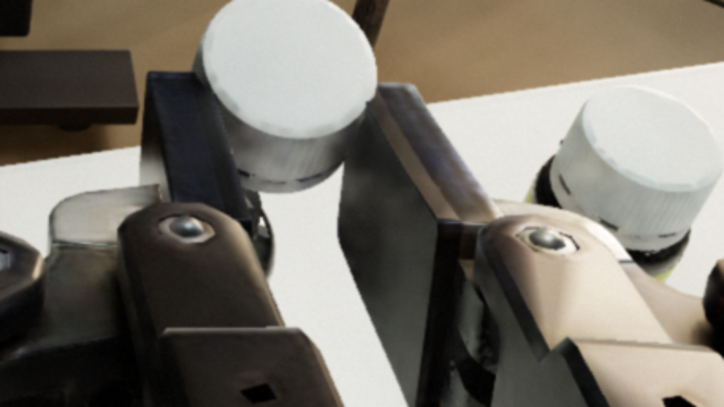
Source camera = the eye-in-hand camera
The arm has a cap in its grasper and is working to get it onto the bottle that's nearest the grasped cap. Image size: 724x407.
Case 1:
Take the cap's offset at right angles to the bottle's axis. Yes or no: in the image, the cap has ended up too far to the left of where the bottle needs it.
No
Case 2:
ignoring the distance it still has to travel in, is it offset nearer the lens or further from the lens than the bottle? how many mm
nearer the lens, 8.9 mm
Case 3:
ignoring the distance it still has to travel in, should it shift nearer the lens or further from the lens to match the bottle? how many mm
further from the lens, 8.9 mm
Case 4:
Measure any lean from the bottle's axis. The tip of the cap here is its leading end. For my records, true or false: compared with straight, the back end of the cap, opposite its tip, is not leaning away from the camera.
True
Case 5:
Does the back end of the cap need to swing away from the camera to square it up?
Yes
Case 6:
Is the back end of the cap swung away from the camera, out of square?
No
